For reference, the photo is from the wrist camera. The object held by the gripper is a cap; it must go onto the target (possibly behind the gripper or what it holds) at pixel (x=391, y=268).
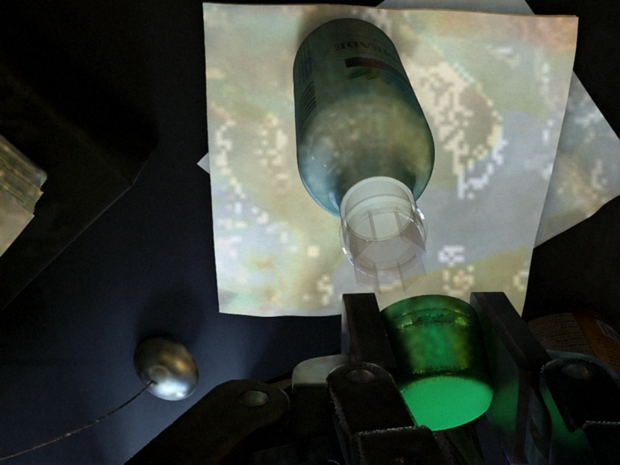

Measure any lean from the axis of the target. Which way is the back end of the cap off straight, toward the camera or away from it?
Away from the camera, by 16°.
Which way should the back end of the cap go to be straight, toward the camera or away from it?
Toward the camera, by 16°.
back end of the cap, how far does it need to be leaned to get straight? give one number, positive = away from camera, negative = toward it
-16°
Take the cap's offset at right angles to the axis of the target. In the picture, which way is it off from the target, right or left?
right
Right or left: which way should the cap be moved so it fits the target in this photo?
left
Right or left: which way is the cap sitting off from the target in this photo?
right
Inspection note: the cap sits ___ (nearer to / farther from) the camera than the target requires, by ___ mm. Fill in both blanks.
Nearer to, 7 mm
